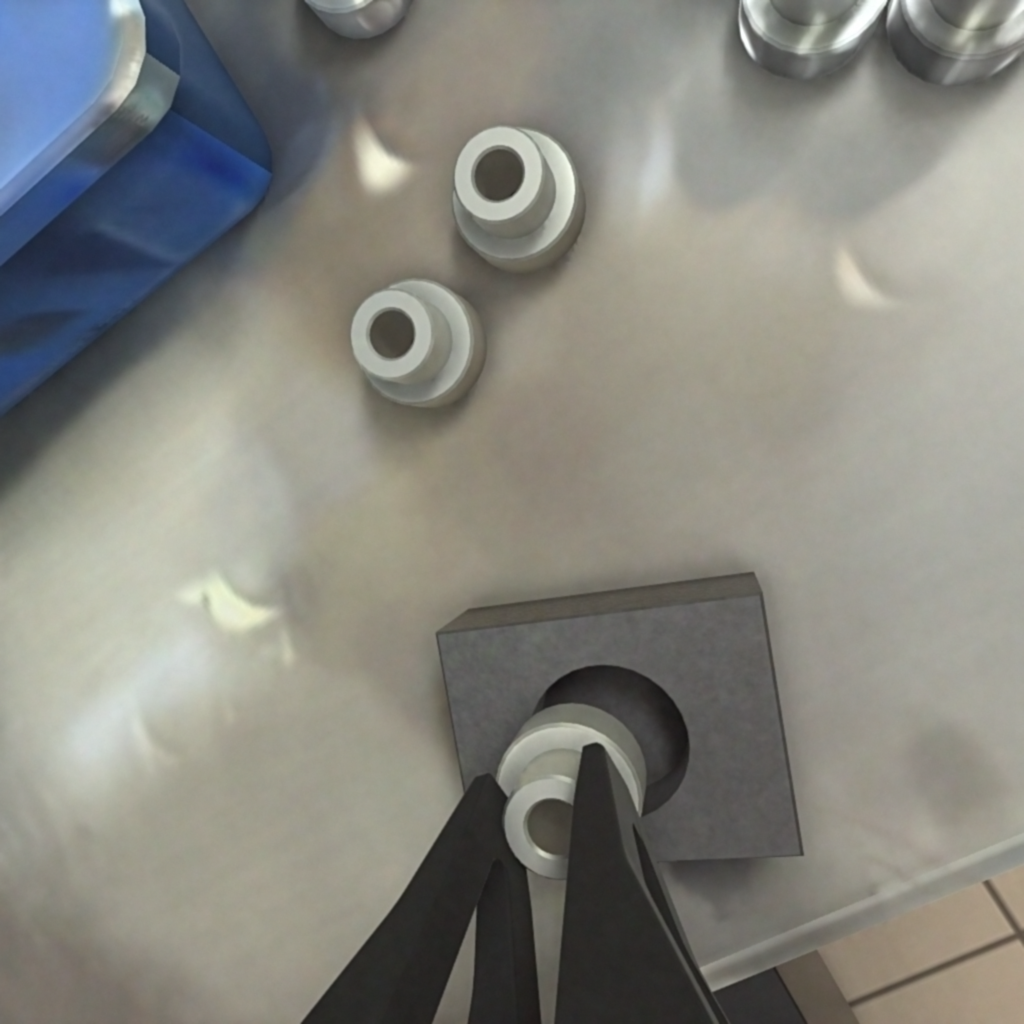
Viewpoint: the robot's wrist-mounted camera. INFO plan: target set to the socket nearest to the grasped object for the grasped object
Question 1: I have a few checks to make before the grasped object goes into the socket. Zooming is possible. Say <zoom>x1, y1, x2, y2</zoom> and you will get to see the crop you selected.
<zoom>440, 580, 810, 950</zoom>
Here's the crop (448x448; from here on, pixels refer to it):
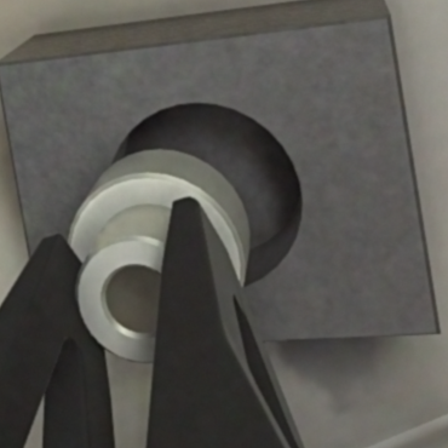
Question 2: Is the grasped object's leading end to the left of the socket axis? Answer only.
yes
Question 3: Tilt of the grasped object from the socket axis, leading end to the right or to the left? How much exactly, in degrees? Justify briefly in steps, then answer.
Leading end at [165, 231]
20 mm back along its center line: [145, 283]
If it were straight, that would be at [145, 283]
The difference has a component of 0.1 px to the left
At about 6.57 px/mm, that's 0.1 / 6.57 = 0.0 mm
Its back end leans asin(0.0 / 20) = 0° that way
Answer: 0°
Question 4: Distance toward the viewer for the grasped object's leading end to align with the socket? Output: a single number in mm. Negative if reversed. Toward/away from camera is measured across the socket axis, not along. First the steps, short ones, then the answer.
Leading end at [165, 231], socket at [202, 197]
Gap along the axis ≈ 2.0 mm
Pushed straight in, it lands at [167, 226]
Its miss has a component of 40.1 px away from the viewer
Scale that way ≈ 5.38 px/mm
Offset = 40.1 / 5.38 = 7.5 mm
Answer: 7.5
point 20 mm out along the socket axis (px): [188, 245]
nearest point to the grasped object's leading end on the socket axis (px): [201, 202]
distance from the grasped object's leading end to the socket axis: 8.6 mm
